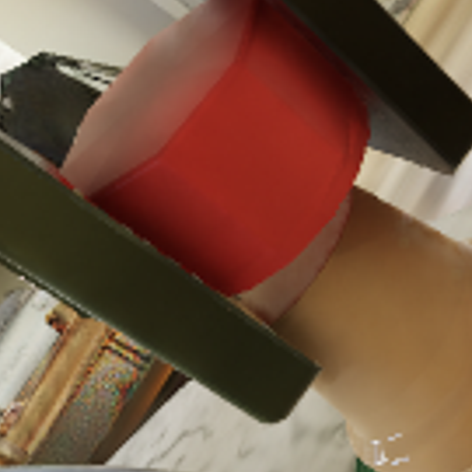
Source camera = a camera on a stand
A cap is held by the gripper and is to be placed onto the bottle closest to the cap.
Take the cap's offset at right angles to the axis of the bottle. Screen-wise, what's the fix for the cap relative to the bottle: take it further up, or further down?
Take it further down on the screen.
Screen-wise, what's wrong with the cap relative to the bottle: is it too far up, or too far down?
It's too far up on the screen.
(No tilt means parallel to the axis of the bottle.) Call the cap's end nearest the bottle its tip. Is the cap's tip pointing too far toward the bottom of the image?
Yes
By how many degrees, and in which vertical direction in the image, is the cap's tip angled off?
4° down
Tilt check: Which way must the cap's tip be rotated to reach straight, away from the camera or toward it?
The tip must be rotated 11° toward the camera.
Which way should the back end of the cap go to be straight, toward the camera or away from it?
Away from the camera, by 11°.
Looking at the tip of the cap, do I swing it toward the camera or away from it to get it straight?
Toward
